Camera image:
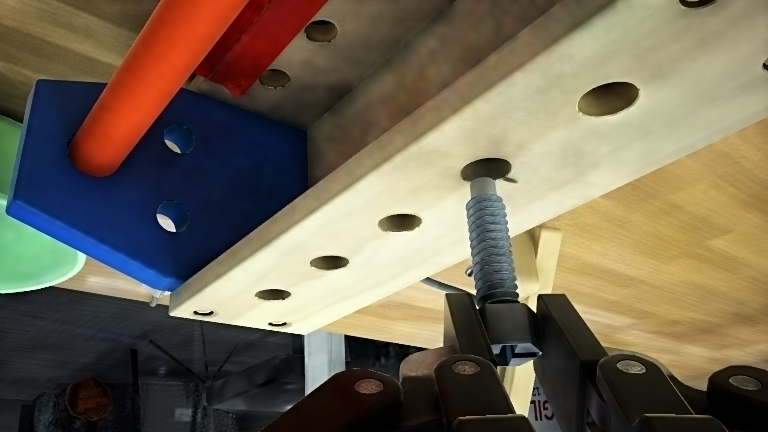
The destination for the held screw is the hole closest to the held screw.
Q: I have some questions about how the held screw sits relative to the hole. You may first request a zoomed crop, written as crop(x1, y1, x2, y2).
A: crop(400, 120, 610, 330)
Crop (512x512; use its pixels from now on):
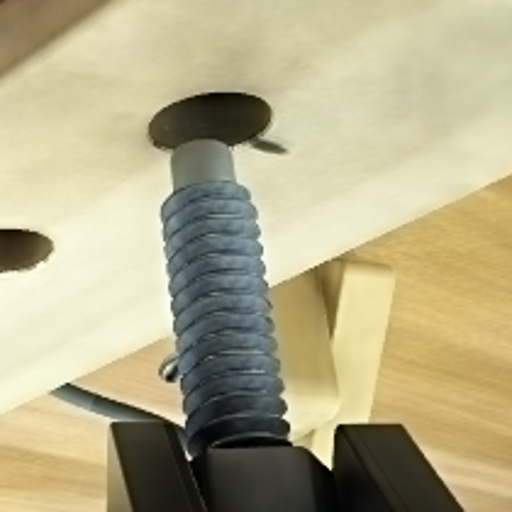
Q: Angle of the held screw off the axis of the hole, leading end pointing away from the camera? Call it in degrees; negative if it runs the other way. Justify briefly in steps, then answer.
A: If it were straight, the held screw would be seen about 62° from end-on
It's seen about 57° from end-on
Its rear end leans 62 - 57 = 5° toward the camera, so its leading end points away from the camera
Final answer: 5
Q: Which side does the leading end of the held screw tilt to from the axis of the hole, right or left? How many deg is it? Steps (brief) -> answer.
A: Leading end at [200, 154]
30 mm back along its center line: [231, 385]
If it were straight, that would be at [235, 395]
The difference has a component of 2.5 px left
At about 9.32 px/mm, that's 2.5 / 9.32 = 0.3 mm
Its rear end leans asin(0.3 / 30) = 1° that way, so its leading end points right
Final answer: right, 1 degree
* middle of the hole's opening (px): [210, 124]
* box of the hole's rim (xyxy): [149, 93, 272, 154]
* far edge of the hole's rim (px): [214, 153]
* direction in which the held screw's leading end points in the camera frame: [-0.03, -0.85, 0.52]
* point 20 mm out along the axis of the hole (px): [233, 280]
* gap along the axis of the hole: 2.6 mm
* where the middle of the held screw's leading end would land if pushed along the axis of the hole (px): [197, 135]
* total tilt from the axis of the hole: 6 degrees
